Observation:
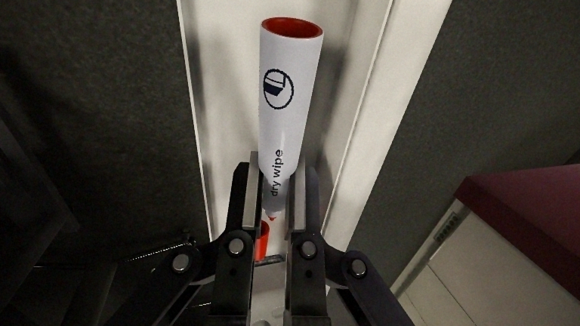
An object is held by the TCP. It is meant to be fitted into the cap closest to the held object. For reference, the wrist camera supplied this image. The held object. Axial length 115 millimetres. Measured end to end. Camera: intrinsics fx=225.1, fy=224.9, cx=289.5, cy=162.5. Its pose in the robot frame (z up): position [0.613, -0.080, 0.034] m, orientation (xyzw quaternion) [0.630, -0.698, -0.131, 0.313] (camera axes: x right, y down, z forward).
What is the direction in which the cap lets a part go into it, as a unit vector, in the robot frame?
[-0.99, 0.11, 0.01]
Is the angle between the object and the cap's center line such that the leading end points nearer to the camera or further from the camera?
Further
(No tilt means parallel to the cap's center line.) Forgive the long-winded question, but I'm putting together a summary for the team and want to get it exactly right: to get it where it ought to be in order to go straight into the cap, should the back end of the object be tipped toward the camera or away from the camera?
Away
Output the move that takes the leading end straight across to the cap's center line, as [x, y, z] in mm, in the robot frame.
[1.0, 9.0, -1.1]
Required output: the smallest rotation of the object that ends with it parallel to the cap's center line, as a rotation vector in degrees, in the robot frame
[1, 12, -2]
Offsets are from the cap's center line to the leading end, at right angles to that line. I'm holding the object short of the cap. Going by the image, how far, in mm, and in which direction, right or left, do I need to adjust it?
9.1 mm, left
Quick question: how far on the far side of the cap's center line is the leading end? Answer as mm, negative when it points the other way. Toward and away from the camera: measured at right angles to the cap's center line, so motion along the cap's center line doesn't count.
+0.9
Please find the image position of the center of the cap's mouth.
(257, 228)
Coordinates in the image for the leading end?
(271, 220)
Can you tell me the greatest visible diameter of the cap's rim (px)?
17
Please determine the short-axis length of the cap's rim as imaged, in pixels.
14
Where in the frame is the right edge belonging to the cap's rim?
(266, 228)
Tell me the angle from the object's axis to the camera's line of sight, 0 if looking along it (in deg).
28
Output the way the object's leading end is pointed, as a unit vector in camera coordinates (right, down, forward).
[-0.11, 0.67, 0.73]
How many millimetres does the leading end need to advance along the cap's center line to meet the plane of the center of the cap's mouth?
7.1 mm
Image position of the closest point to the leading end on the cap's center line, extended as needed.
(257, 221)
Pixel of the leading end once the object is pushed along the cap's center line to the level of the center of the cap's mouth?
(271, 227)
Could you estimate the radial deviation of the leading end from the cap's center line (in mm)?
9.1
